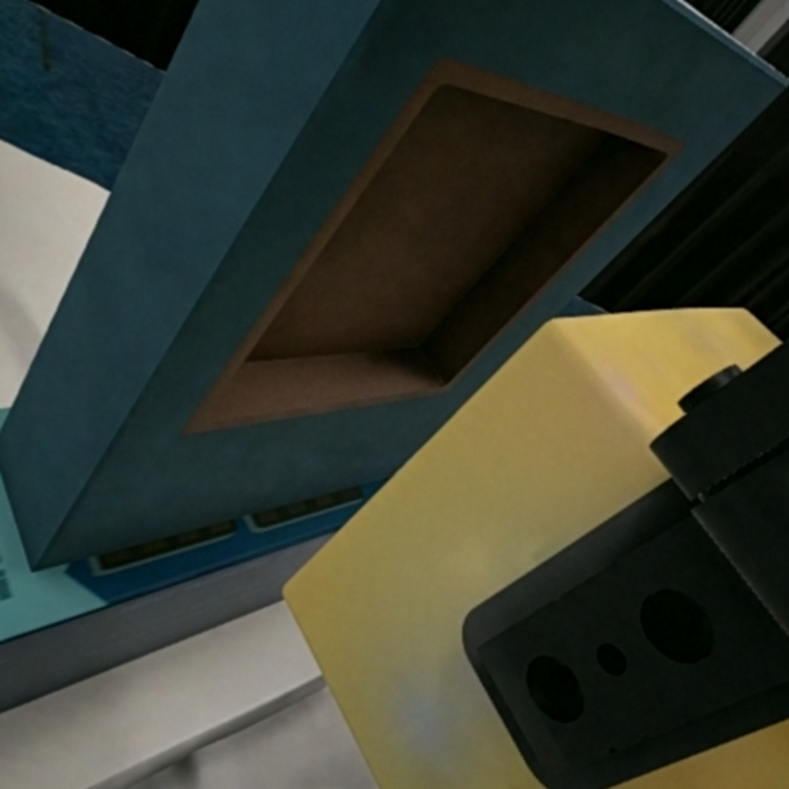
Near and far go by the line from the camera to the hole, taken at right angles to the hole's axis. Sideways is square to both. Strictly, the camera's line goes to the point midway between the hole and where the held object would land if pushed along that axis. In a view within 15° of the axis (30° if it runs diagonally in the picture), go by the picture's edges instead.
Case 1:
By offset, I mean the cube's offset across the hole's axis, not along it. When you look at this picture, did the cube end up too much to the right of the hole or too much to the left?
left
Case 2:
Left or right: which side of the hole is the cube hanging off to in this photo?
left
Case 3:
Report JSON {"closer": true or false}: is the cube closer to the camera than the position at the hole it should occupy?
{"closer": false}
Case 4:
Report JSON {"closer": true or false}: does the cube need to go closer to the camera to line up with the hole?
{"closer": true}
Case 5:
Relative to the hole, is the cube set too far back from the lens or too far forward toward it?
Too far back from the lens, 3.8 mm.
